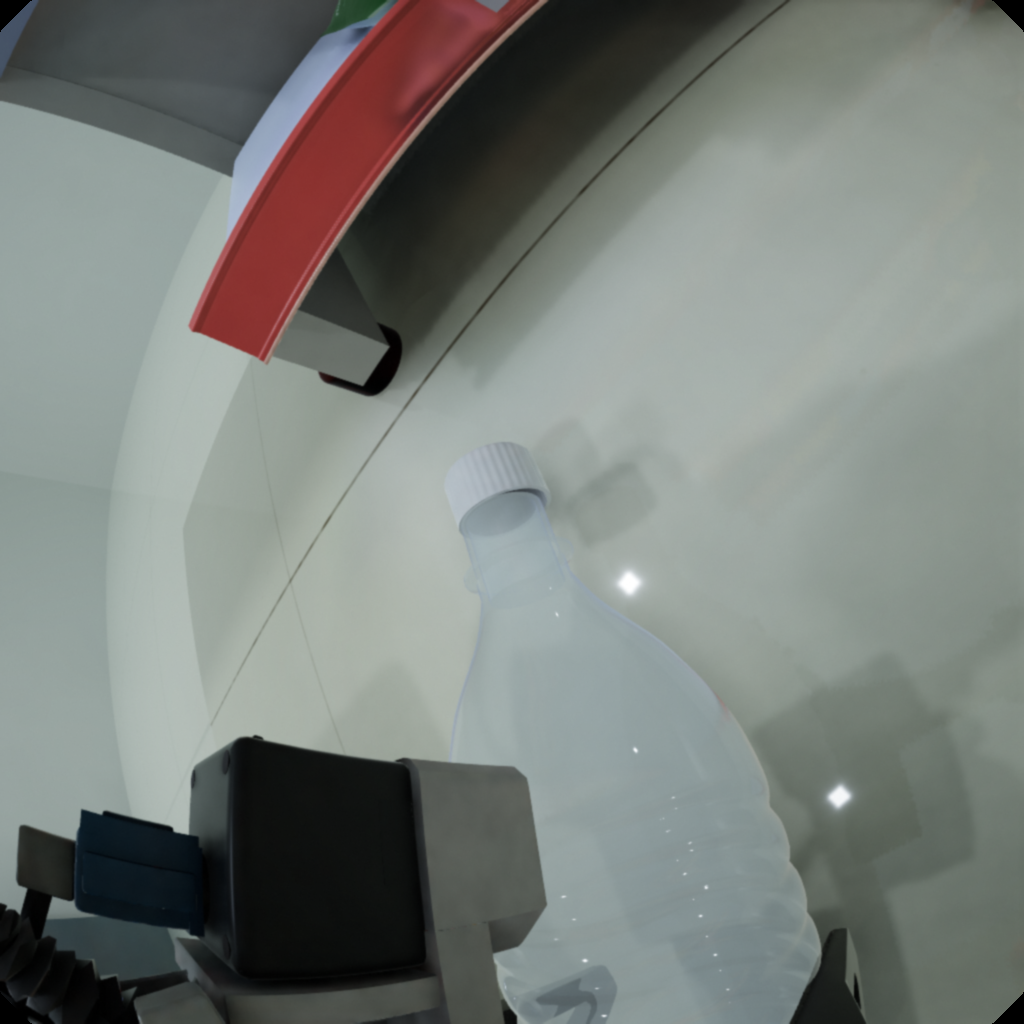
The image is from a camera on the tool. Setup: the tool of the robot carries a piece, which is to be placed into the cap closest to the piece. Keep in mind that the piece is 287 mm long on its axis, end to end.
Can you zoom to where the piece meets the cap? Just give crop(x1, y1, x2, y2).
crop(290, 400, 720, 830)
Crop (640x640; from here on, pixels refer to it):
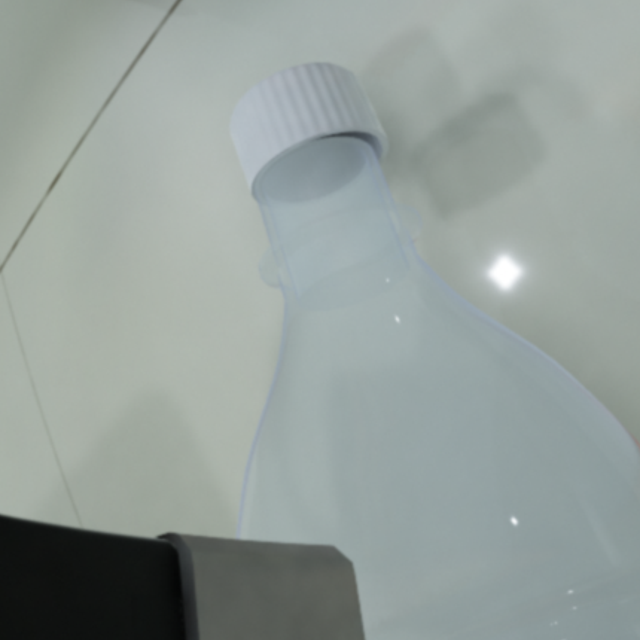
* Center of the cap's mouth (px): (321, 170)
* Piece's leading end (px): (314, 173)
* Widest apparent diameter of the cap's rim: 133 px
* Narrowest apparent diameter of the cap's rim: 57 px
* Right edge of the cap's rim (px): (382, 145)
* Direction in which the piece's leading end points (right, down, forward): [-0.30, -0.83, 0.48]
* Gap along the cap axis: 2 mm
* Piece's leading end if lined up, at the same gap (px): (324, 177)
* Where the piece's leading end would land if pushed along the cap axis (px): (311, 165)

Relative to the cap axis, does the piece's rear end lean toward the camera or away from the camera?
Toward

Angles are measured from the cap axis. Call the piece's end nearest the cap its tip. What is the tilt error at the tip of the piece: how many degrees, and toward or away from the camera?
3° away from the camera

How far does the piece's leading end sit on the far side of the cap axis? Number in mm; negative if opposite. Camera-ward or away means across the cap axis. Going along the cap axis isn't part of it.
-4

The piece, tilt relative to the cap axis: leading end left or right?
Right

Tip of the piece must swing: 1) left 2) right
1

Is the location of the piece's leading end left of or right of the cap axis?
Left

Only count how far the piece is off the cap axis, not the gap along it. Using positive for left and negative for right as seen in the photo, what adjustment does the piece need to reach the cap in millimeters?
-1 mm
